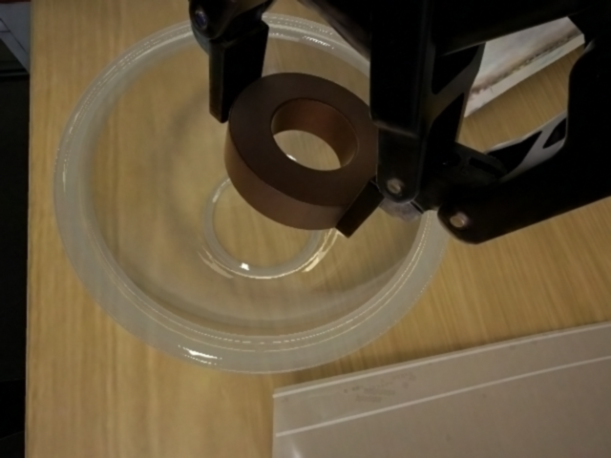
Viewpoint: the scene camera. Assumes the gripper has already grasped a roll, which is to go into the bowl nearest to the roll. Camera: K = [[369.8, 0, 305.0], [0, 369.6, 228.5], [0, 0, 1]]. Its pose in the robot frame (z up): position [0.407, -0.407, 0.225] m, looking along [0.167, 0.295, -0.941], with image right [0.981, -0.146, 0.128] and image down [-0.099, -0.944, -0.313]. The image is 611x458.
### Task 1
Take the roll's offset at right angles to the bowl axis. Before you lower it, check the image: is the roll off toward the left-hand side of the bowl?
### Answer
No
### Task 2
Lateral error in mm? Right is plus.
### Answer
15.0 mm
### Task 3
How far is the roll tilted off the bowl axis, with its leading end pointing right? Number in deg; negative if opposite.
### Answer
-8
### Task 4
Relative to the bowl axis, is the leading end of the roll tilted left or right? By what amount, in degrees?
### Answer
left, 8°
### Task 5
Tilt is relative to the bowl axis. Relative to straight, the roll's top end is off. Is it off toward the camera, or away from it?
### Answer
away
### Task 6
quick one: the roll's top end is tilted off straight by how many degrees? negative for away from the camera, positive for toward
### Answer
-11°
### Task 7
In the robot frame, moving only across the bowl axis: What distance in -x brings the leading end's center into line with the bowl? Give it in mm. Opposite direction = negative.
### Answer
13.6
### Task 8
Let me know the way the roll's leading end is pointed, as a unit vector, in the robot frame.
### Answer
[-0.18, -0.14, -0.97]
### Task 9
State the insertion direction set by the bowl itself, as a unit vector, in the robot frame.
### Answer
[0.00, 0.00, -1.00]
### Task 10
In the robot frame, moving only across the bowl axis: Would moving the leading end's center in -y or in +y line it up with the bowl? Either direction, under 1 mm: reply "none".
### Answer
+y
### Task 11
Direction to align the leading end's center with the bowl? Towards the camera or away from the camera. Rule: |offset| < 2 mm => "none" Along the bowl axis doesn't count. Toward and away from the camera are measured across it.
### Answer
away
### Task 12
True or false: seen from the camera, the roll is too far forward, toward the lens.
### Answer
True
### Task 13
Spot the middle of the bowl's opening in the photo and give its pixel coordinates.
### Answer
(267, 161)
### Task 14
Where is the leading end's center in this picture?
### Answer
(302, 162)
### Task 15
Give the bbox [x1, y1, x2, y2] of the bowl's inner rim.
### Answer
[79, 24, 434, 345]
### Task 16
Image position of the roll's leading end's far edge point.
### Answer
(307, 107)
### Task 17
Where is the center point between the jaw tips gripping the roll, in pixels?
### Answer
(289, 169)
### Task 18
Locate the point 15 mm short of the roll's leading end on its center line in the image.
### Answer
(312, 139)
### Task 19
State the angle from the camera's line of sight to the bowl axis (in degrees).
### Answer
29°
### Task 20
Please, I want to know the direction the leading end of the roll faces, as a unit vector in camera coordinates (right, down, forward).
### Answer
[-0.28, 0.45, 0.84]
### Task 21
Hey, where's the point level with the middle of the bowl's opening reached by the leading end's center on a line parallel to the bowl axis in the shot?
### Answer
(299, 173)
